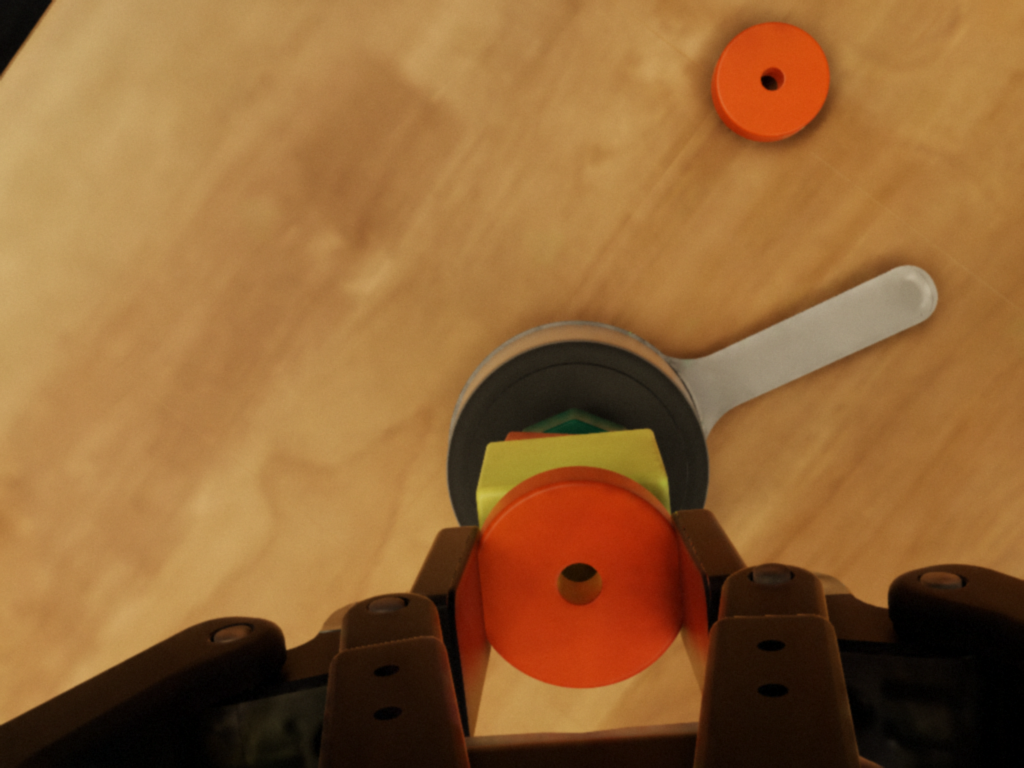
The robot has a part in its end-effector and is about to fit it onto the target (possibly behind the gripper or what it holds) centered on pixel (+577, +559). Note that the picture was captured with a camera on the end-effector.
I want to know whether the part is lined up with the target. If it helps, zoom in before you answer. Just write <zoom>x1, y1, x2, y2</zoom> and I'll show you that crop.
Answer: <zoom>450, 390, 820, 760</zoom>
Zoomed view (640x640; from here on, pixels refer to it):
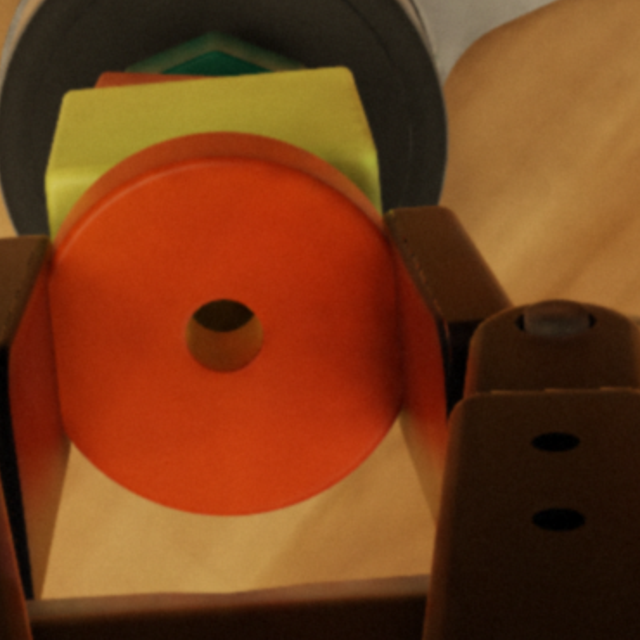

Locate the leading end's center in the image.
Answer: (222,302)

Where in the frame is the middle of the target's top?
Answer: (221,293)

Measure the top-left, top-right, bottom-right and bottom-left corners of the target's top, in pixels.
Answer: (42,172), (377,143), (401,415), (68,440)

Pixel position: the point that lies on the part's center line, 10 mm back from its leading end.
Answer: (224,342)

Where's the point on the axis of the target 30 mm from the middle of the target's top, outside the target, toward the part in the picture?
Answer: (224,376)

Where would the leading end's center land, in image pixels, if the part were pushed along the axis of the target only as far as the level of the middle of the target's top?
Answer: (222,295)

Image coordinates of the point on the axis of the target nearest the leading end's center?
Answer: (221,300)

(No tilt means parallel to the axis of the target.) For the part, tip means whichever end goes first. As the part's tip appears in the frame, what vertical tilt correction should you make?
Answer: Tip tilted down

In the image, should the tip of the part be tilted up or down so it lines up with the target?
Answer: down
